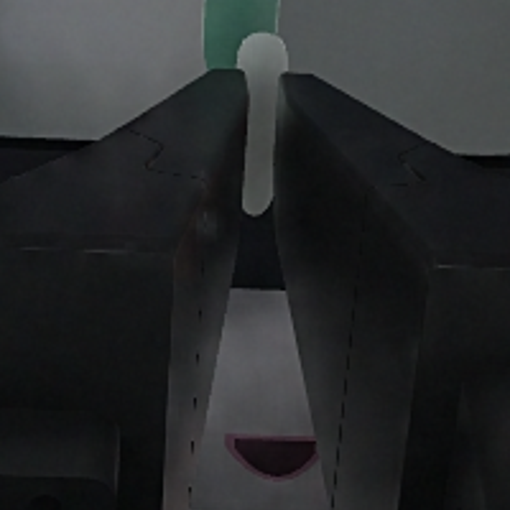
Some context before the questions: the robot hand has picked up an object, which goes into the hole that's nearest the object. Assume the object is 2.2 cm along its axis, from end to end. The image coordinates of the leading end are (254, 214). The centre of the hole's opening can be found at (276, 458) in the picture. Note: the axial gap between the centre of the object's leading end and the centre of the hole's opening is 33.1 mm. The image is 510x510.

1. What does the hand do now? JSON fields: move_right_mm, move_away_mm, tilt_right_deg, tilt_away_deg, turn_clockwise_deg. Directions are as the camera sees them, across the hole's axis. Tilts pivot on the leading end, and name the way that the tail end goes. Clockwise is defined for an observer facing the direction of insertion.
{"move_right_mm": 4.8, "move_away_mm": -4.7, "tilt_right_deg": 1, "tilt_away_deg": -16, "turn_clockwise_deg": 0}

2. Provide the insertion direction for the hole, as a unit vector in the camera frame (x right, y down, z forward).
[-0.06, 0.89, 0.46]

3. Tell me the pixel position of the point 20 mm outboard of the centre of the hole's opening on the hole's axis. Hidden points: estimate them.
(286, 331)

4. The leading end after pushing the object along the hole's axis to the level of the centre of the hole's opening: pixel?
(239, 428)

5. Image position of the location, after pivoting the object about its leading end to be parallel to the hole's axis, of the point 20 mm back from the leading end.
(263, 68)
